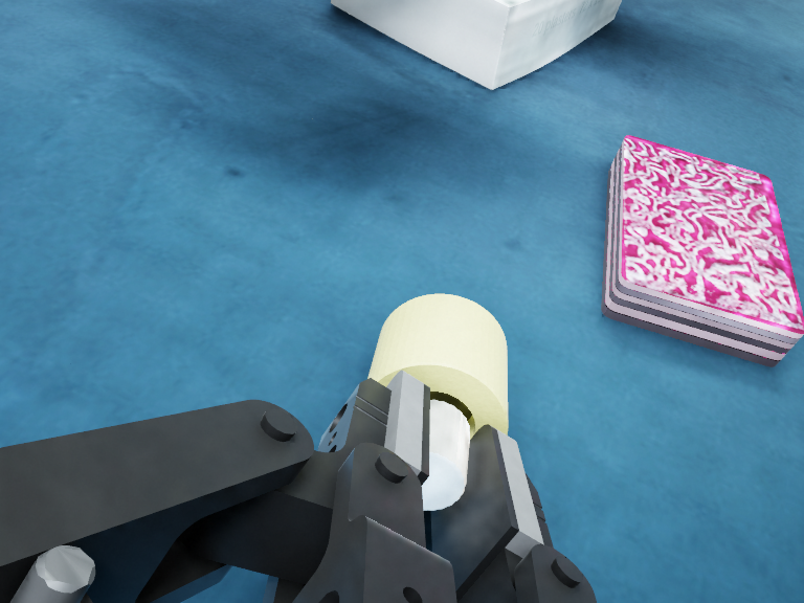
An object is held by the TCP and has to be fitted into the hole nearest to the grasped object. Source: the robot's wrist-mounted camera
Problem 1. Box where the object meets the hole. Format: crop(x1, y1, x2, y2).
crop(360, 320, 540, 500)
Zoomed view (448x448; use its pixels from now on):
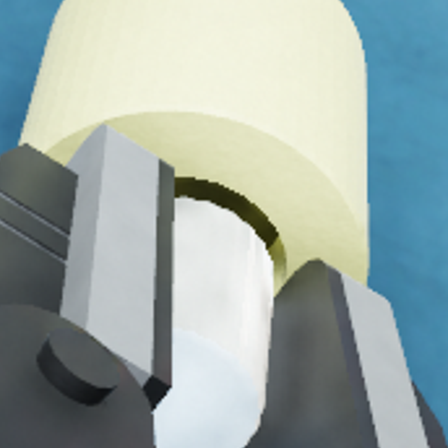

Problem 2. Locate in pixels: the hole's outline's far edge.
[169, 344]

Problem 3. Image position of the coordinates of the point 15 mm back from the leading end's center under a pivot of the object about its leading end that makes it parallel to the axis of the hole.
[165, 392]

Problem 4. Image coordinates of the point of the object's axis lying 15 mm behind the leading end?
[163, 391]

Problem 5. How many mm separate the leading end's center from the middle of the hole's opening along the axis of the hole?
4.2 mm

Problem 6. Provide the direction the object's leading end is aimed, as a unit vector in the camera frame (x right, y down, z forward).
[0.13, -0.48, 0.87]

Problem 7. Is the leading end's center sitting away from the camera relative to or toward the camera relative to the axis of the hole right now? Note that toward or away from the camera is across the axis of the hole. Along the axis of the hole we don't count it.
Toward

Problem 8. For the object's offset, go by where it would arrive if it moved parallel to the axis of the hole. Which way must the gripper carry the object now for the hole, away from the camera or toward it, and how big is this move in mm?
Away from the camera, 2.7 mm.

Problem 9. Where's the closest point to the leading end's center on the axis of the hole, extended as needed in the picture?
[175, 293]

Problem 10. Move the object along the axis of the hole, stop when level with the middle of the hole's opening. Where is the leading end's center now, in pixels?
[185, 239]

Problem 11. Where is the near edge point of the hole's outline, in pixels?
[190, 176]

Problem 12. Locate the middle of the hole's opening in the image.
[179, 263]

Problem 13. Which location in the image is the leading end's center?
[181, 269]
